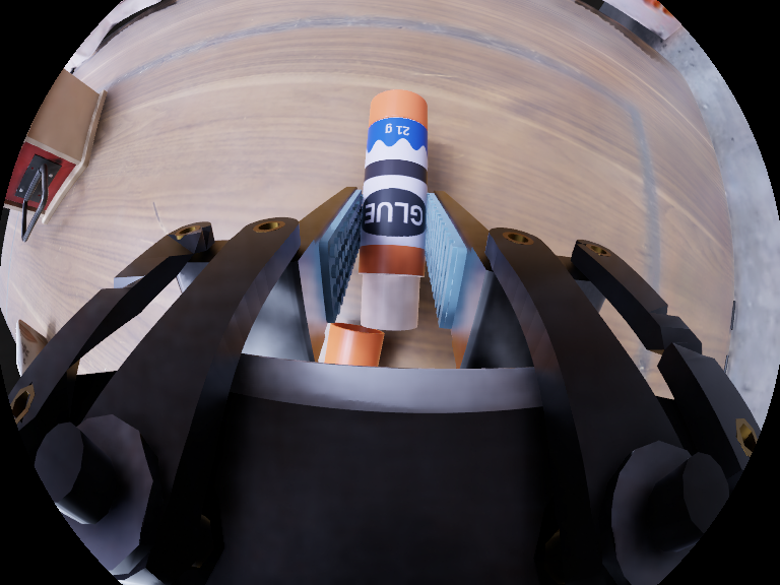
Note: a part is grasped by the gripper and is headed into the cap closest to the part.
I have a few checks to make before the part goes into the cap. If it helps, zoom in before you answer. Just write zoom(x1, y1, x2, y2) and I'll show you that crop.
zoom(250, 110, 530, 390)
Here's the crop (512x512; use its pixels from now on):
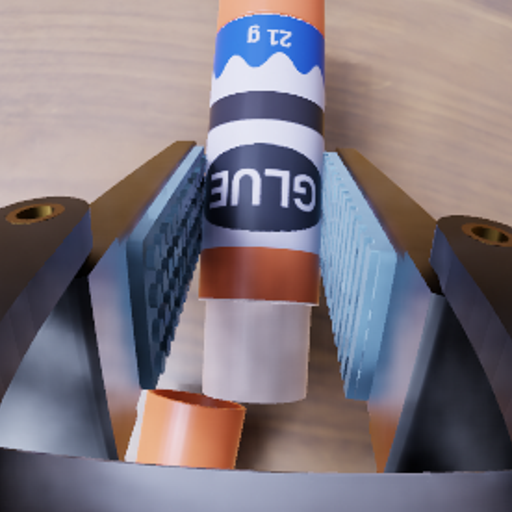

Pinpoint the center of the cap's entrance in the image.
[196, 398]

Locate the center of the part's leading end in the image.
[254, 393]

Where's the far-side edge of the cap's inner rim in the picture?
[199, 394]

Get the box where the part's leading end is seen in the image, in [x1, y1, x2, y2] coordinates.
[202, 385, 305, 403]

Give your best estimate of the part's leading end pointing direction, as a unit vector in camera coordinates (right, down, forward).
[-0.05, 1.00, 0.05]

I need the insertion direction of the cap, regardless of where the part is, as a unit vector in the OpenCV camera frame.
[-0.19, 0.98, -0.03]

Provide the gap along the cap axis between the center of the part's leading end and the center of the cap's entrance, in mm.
6

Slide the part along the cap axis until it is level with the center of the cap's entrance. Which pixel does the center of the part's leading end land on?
[249, 419]

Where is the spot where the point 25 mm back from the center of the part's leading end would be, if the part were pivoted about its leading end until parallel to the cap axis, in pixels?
[275, 282]

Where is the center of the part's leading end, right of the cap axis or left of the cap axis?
right

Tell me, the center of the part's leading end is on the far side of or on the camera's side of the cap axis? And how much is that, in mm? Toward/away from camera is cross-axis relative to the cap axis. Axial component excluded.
Hard to tell from this view: somewhere between 26 mm to the camera's side and 9 mm to the camera's side. A closer look or another angle would help.

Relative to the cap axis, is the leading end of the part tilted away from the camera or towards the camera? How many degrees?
4.2 deg away

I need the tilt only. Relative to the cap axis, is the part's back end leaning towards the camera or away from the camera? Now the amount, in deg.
4.2 deg towards

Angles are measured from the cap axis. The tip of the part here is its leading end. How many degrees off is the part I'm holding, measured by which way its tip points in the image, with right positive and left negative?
8.3°

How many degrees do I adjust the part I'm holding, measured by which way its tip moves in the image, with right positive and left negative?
-8.3°

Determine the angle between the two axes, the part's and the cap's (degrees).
9.3
